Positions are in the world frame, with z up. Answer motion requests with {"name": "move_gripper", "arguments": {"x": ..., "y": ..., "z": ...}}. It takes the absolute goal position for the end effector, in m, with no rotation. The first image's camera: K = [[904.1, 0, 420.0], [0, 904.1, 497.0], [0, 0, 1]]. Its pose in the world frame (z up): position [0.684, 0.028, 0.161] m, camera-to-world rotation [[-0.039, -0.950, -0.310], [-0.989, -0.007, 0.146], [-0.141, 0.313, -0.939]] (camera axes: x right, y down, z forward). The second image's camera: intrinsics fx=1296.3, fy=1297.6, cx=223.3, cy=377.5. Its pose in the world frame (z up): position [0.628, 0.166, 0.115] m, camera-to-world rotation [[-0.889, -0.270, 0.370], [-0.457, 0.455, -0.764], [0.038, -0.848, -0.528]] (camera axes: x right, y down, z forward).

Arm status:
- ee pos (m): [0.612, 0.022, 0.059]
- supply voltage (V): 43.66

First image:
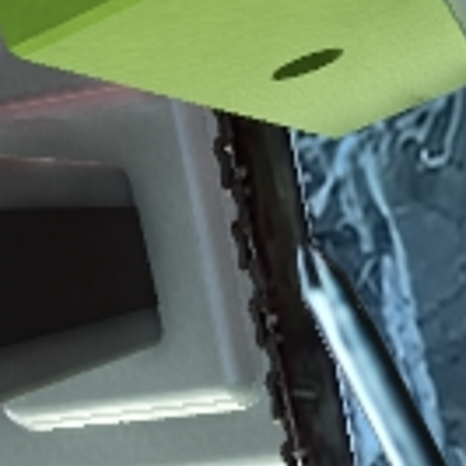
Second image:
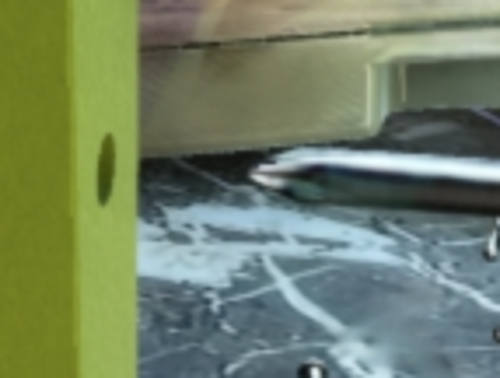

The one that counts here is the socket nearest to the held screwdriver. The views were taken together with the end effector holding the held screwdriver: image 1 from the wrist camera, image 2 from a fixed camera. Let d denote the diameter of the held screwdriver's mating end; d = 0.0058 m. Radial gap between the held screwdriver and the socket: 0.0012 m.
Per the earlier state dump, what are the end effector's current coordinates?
[0.612, 0.022, 0.059]
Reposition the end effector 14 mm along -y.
{"name": "move_gripper", "arguments": {"x": 0.612, "y": 0.008, "z": 0.059}}
